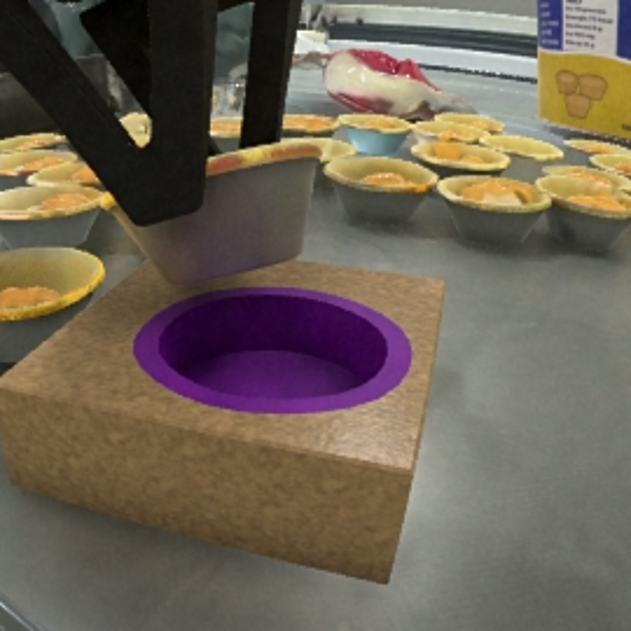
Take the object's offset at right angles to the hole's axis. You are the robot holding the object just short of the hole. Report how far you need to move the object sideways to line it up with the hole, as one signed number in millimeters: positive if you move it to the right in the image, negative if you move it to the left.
+8 mm
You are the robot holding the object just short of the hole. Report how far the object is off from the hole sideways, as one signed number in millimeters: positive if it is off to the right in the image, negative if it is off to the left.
-8 mm
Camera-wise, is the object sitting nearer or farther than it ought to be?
farther
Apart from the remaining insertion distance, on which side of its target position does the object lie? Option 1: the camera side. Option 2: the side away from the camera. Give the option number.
2
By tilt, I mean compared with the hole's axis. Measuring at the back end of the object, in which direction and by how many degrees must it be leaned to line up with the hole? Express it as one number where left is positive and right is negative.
-14°
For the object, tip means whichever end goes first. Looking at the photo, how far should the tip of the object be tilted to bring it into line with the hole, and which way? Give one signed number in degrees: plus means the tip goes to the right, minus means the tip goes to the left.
-14°
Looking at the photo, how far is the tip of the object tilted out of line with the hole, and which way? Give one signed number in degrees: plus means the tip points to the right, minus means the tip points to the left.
14°
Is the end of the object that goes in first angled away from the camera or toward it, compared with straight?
toward
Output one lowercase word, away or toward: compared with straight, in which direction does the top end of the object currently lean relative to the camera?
away
